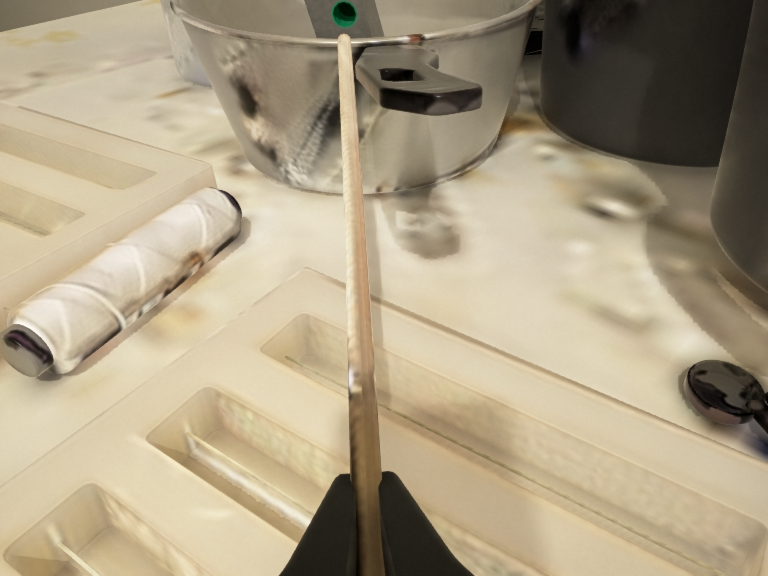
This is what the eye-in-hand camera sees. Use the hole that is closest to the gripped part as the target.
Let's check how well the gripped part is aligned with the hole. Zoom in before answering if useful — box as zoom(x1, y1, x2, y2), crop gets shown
zoom(290, 0, 390, 100)
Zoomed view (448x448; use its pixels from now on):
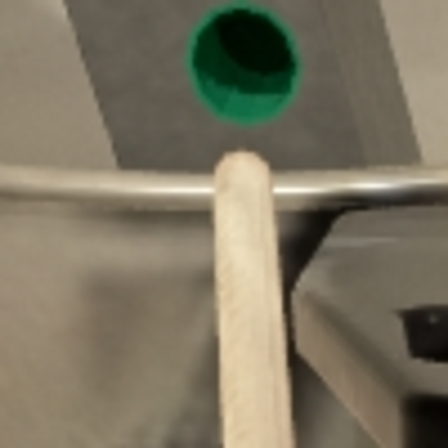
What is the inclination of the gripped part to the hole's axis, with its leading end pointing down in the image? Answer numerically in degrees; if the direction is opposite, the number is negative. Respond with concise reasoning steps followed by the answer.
Leading end at (242, 178)
30 mm back along its center line: (249, 314)
If it were straight, that would be at (196, 286)
The difference has a component of 28.0 px down in the image
At about 12.61 px/mm, that's 28.0 / 12.61 = 2.2 mm
Its back end leans asin(2.2 / 30) = 4° that way, so its leading end points up in the image
Final answer: -4
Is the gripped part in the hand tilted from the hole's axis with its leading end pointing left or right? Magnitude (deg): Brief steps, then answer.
Leading end at (242, 178)
30 mm back along its center line: (249, 314)
If it were straight, that would be at (196, 286)
The difference has a component of 50.7 px right
At about 12.44 px/mm, that's 50.7 / 12.44 = 4.1 mm
Its back end leans asin(4.1 / 30) = 8° that way, so its leading end points left
Final answer: 8° left
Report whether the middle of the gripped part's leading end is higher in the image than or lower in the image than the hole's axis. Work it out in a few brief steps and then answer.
Leading end at (242, 178), hole at (243, 64)
Gap along the axis ≈ 58.2 mm
Pushed straight in, it lands at (310, 17)
Its miss has a component of 47.9 px up in the image
Scale that way ≈ 10.14 px/mm
Offset = 47.9 / 10.14 = 4.7 mm
Final answer: Higher
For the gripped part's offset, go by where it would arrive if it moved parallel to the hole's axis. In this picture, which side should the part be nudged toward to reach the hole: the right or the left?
It should be nudged toward the left.
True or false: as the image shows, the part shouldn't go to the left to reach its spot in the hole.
False
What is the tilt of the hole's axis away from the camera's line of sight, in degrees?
16
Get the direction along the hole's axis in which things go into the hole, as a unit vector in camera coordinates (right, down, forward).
[0.07, -0.60, 0.80]
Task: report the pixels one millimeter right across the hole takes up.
9.5
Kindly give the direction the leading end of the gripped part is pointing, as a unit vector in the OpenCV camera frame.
[-0.06, -0.65, 0.75]
